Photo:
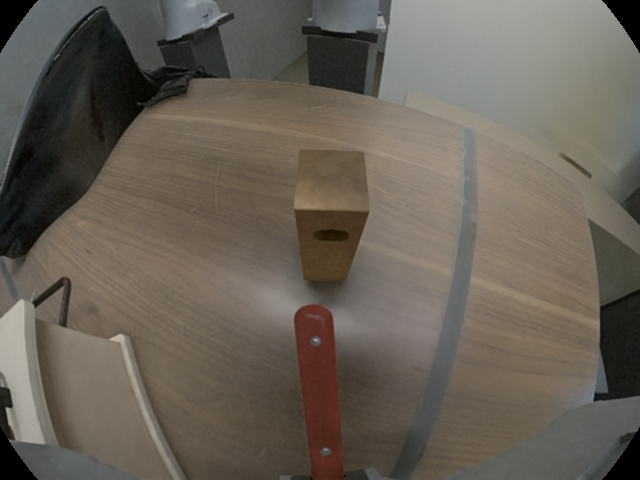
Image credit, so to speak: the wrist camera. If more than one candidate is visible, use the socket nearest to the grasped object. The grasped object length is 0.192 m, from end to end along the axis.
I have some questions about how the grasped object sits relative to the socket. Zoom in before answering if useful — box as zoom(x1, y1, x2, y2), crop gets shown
zoom(220, 160, 470, 410)
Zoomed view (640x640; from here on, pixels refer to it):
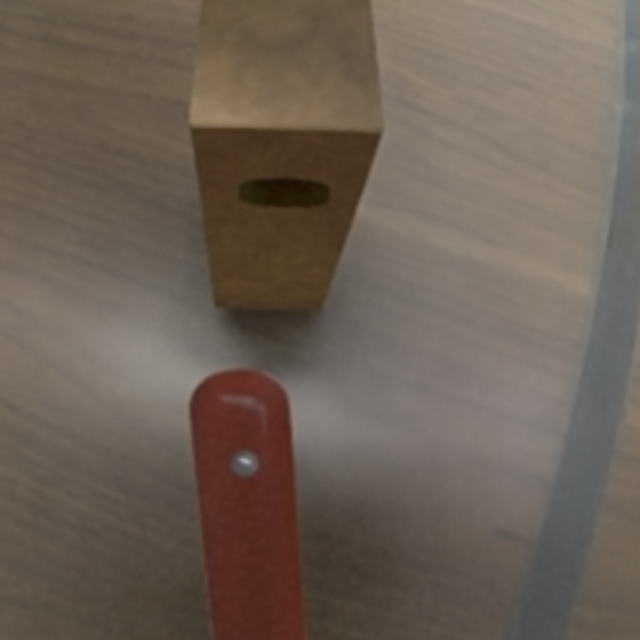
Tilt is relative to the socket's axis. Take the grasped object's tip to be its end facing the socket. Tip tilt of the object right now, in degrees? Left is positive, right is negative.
+6°
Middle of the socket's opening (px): (284, 193)
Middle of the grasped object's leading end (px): (236, 370)
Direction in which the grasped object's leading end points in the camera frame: [-0.08, -0.90, 0.43]
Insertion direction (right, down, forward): [0.02, -0.89, 0.45]
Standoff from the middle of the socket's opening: 34.1 mm
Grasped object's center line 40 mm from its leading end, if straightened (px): (229, 601)
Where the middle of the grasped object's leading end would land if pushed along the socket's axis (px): (242, 195)
